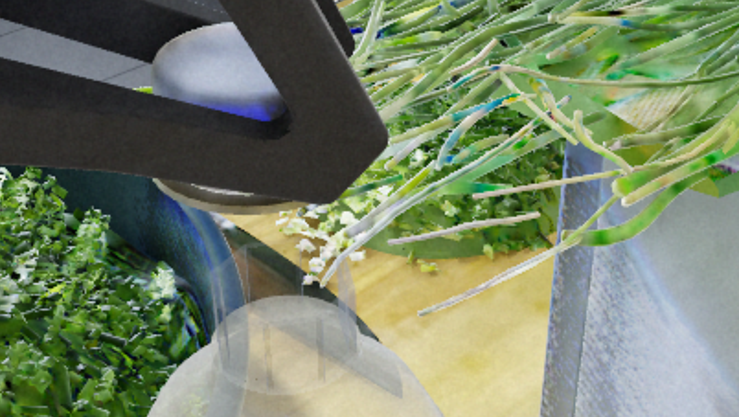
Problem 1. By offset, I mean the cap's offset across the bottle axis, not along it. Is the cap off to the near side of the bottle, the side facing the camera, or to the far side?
near
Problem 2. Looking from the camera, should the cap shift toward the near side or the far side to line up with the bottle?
Far side
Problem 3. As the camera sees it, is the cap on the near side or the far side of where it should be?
the near side
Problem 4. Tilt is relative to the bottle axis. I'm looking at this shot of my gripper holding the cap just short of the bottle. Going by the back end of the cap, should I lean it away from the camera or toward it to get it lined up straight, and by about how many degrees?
Toward the camera, 4°
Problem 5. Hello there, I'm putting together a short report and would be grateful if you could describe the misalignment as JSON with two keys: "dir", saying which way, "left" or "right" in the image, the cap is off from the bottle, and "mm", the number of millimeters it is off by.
{"dir": "left", "mm": 3.2}
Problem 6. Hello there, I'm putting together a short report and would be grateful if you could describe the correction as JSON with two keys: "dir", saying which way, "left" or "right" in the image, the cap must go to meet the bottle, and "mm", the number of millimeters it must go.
{"dir": "right", "mm": 3.2}
